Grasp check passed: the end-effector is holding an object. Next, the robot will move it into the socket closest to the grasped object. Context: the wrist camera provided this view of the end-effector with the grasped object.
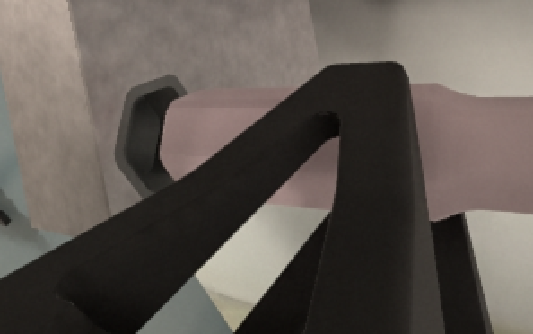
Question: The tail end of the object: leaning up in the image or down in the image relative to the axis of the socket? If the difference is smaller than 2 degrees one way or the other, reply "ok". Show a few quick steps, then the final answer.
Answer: Leading end at [190, 141]
50 mm back along its center line: [415, 149]
If it were straight, that would be at [411, 155]
The difference has a component of 5.5 px up in the image
At about 6.11 px/mm, that's 5.5 / 6.11 = 0.9 mm
Its tail end leans asin(0.9 / 50) = 1° that way, so its leading end points down in the image
Answer: ok
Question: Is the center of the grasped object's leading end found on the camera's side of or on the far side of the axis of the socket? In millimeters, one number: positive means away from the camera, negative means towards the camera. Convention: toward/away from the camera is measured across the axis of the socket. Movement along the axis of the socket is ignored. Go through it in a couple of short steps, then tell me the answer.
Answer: Leading end at [190, 141], socket at [161, 138]
Gap along the axis ≈ 21.6 mm
Pushed straight in, it lands at [123, 137]
Its miss has a component of 38.5 px towards the camera
Scale that way ≈ 3.02 px/mm
Offset = 38.5 / 3.02 = 12.7 mm
Answer: -12.7
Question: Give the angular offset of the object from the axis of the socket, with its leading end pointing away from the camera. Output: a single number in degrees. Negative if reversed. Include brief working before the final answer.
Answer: Leading end at [190, 141]
50 mm back along its center line: [415, 149]
If it were straight, that would be at [411, 155]
The difference has a component of 4.1 px away from the camera
At about 2.76 px/mm, that's 4.1 / 2.76 = 1.5 mm
Its tail end leans asin(1.5 / 50) = 2° that way, so its leading end points towards the camera
Answer: -2
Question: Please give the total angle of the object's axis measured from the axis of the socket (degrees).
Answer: 2
